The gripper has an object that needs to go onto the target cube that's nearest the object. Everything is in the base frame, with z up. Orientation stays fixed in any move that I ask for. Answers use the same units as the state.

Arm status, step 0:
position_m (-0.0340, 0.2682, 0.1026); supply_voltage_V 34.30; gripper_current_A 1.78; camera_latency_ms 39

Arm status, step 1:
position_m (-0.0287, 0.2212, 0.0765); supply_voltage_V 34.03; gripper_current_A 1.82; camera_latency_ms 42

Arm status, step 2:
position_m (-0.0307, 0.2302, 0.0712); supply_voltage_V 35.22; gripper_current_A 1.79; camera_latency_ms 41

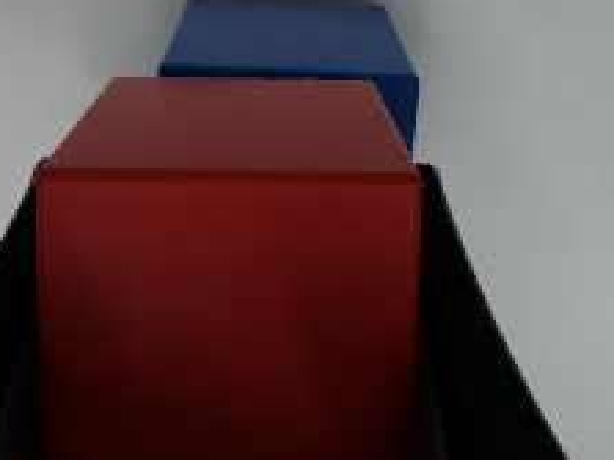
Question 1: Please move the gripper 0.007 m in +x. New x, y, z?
(-0.0237, 0.2302, 0.0712)
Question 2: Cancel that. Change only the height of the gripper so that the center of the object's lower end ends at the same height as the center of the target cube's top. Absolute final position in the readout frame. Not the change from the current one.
(-0.0307, 0.2302, 0.0677)
